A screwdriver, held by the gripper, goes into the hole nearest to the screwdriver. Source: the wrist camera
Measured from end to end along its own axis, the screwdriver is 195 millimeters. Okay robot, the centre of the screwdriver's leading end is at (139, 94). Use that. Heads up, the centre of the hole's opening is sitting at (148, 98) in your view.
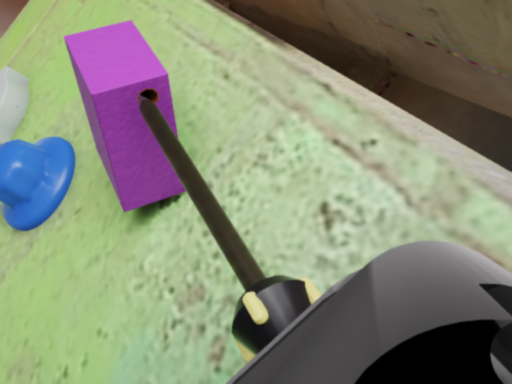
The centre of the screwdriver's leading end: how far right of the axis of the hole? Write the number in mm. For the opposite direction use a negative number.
-2.0
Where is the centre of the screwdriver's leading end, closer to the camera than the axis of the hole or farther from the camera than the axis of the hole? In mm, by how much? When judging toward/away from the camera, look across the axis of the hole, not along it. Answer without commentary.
8.1 mm closer
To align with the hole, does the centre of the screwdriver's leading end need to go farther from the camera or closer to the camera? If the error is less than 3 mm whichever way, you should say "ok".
Farther
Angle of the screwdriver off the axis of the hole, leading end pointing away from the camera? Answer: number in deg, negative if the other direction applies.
1
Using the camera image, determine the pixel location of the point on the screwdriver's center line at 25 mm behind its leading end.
(162, 133)
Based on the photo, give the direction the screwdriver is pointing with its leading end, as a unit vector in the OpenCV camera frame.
[-0.44, -0.60, 0.67]
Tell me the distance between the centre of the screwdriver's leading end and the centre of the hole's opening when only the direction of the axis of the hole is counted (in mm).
7.0
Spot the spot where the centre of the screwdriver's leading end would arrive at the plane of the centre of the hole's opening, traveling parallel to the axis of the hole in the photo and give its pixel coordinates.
(133, 84)
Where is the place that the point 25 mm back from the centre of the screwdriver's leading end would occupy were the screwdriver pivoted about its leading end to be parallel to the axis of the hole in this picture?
(162, 134)
